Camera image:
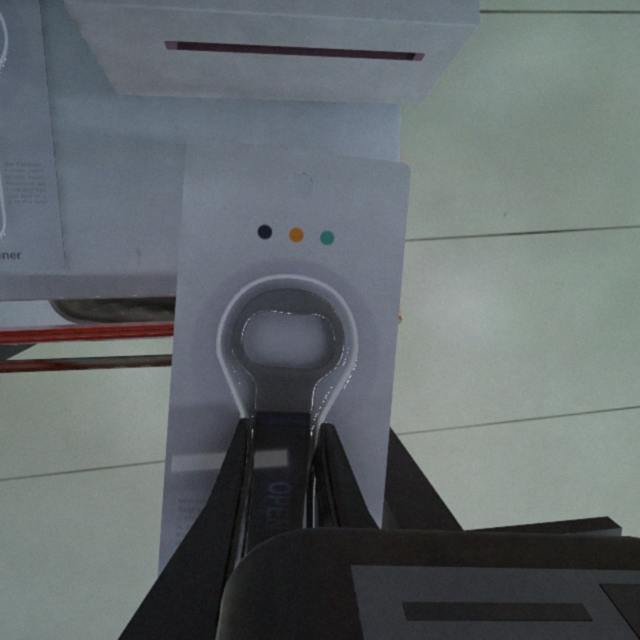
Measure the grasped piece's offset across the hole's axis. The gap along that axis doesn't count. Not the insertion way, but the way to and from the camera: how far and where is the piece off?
2.5 mm too far from the camera

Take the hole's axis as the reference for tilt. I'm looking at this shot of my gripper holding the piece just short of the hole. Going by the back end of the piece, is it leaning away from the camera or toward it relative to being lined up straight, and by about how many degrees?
Away from the camera, 2.4°

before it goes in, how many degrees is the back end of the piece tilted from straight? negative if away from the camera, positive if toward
-2.4°

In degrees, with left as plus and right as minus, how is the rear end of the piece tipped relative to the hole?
+6.3°

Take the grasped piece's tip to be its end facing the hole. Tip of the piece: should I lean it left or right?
Left.
